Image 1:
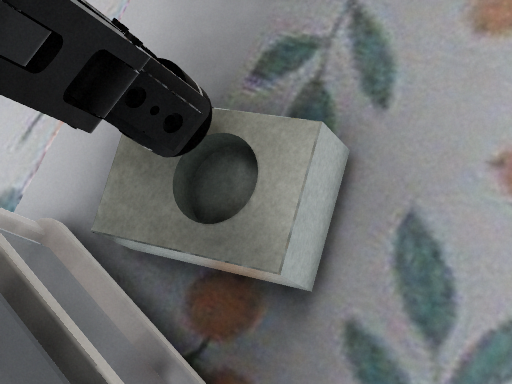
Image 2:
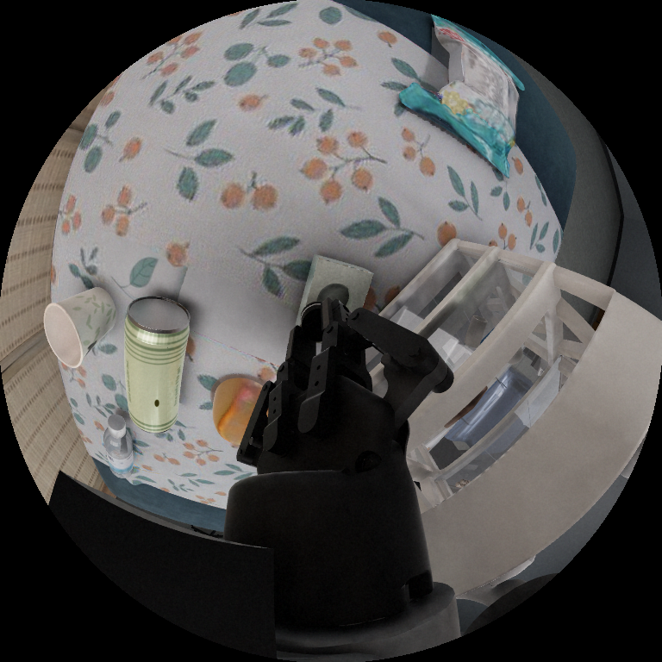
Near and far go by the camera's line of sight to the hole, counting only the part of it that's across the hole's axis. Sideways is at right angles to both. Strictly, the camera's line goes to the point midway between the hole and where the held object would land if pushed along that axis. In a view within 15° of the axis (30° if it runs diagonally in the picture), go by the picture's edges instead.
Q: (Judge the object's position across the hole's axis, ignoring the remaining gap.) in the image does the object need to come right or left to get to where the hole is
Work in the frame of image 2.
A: right
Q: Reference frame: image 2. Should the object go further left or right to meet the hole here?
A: right
